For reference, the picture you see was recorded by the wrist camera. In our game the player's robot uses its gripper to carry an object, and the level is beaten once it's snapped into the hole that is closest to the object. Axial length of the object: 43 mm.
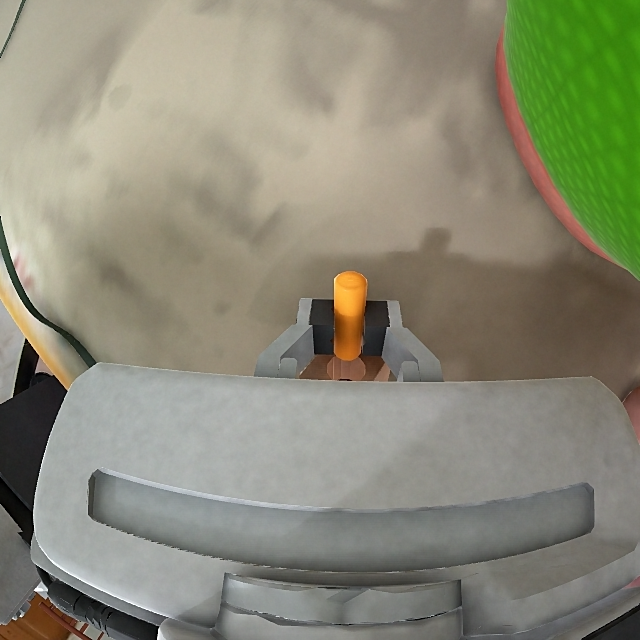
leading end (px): [347, 351]
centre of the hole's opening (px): [346, 368]
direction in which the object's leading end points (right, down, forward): [0.03, 0.69, 0.72]
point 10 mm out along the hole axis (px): [347, 355]
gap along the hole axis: 2.1 mm
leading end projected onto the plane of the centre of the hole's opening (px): [347, 354]
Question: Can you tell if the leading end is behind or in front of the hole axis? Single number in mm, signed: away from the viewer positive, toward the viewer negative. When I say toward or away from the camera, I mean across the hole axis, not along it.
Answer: +8.6
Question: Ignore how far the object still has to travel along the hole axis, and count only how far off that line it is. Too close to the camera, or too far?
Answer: Too far.
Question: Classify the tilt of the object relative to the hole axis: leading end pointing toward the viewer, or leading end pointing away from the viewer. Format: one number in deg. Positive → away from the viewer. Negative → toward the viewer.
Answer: +1
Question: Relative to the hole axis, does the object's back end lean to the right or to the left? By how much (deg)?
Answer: 0°
